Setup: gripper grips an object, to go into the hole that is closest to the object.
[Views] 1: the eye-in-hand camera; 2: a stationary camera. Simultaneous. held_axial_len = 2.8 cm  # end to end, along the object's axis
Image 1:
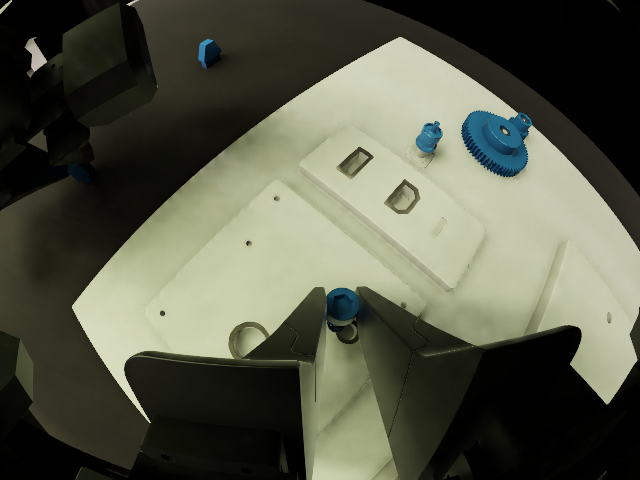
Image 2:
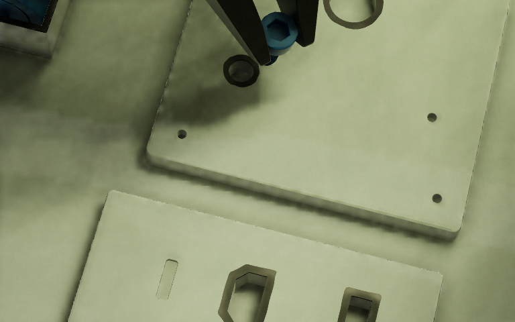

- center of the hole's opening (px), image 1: (348, 331)
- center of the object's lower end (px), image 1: (336, 323)
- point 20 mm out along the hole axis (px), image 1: (355, 329)
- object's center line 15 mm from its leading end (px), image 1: (339, 314)
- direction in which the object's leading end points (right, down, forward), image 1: [-0.03, 0.53, 0.85]
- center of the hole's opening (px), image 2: (241, 70)
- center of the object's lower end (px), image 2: (265, 54)
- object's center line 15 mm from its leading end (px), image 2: (272, 42)
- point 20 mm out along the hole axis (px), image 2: (242, 45)
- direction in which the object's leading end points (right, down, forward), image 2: [-0.14, 0.21, 0.97]
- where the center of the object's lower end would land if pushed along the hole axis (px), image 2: (264, 69)
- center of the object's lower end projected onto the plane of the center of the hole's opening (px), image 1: (333, 325)
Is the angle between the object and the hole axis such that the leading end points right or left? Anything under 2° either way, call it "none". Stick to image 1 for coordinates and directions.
none
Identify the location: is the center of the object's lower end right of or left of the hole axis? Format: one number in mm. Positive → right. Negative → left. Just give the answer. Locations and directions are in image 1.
-7.4
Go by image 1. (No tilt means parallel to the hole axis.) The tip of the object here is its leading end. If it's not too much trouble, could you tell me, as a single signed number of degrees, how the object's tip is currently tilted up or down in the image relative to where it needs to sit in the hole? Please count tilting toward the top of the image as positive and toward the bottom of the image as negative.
-12°
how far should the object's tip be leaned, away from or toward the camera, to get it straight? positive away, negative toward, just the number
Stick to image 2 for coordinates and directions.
-9°
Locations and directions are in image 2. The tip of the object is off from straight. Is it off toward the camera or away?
away
